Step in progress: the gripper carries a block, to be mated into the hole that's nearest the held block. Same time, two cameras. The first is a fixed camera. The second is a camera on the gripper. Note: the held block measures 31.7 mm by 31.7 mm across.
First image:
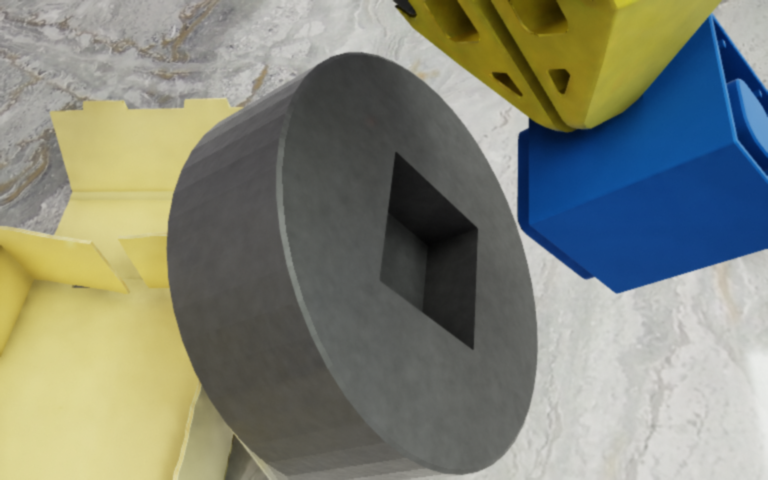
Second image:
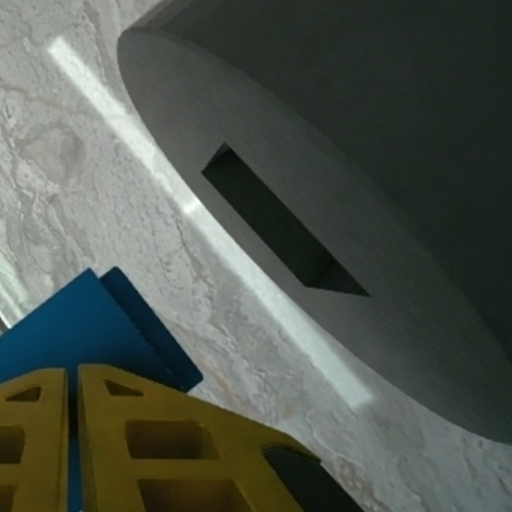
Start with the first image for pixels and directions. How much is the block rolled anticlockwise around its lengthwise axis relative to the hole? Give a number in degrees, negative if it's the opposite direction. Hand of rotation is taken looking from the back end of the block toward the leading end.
0.9
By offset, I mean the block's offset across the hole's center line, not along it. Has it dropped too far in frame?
No
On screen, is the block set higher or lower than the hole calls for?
higher
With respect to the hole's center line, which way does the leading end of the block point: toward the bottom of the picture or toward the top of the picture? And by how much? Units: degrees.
Down, 2.8°
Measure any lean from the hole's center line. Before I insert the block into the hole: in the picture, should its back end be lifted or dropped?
Dropped
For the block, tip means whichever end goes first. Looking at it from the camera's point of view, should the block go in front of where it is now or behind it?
behind
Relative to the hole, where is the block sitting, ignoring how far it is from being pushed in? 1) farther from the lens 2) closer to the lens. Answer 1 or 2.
2
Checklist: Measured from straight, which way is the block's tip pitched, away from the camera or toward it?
The tip is pitched 5.4° away from the camera.
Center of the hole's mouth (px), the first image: (434, 251)
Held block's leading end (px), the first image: (553, 205)
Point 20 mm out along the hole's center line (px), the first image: (507, 226)
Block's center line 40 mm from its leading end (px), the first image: (743, 128)
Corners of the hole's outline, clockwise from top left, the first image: (395, 150), (478, 228), (473, 350), (379, 280)
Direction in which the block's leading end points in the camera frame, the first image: [-0.71, 0.32, 0.63]
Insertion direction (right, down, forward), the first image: [-0.78, 0.29, 0.56]
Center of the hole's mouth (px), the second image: (269, 222)
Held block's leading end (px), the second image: (153, 318)
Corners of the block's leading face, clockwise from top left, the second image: (116, 263), (208, 381), (184, 364), (112, 270)
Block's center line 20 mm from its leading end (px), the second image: (78, 377)
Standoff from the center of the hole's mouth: 32 mm
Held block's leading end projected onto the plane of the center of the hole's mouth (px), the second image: (270, 221)
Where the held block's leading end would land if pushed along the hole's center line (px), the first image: (431, 248)
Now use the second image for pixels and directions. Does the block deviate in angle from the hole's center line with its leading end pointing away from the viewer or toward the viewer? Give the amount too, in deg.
Away, 6.0°
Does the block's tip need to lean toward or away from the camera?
It needs to lean toward the camera.
